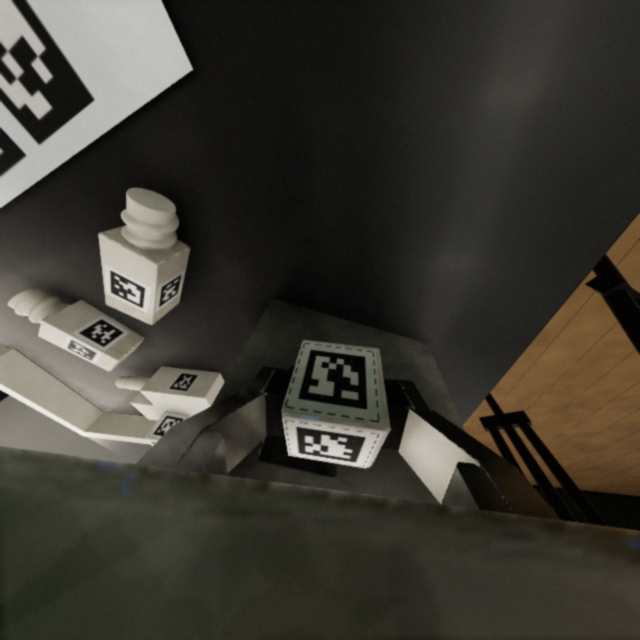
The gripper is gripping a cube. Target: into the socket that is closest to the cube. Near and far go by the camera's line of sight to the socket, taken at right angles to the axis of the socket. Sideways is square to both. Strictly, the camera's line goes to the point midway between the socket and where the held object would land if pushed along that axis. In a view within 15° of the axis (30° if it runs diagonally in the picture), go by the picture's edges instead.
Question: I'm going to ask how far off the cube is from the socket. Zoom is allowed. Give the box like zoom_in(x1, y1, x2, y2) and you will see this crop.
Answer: zoom_in(240, 310, 470, 540)
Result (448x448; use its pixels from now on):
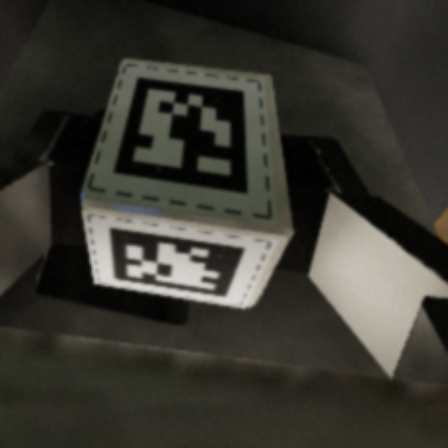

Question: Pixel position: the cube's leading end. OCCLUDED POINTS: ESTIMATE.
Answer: [179, 214]

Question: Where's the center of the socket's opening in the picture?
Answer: [125, 226]

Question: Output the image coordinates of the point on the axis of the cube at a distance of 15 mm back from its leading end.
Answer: [184, 175]

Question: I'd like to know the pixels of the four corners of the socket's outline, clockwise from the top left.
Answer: [77, 148], [194, 178], [187, 327], [32, 292]

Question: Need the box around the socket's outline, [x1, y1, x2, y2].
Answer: [32, 148, 194, 327]

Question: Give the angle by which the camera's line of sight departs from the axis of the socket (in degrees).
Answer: 24 degrees

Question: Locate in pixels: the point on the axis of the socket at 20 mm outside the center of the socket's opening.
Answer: [147, 185]

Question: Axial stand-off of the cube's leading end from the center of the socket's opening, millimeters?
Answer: 12 mm

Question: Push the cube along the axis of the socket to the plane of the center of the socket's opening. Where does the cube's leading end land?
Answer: [164, 236]

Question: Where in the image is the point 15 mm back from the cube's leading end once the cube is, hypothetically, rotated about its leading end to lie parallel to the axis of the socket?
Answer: [203, 180]

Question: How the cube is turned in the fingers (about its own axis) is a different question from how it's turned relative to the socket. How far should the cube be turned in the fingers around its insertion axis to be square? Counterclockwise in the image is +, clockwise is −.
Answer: 2°

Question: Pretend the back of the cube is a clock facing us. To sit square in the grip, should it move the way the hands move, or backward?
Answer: It should move backward, 2°.

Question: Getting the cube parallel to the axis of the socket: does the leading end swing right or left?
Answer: left

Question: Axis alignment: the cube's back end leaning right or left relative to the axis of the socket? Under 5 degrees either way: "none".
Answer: left

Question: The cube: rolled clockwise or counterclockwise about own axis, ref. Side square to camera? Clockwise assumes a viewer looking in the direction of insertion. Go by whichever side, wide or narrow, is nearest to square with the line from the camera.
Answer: counterclockwise
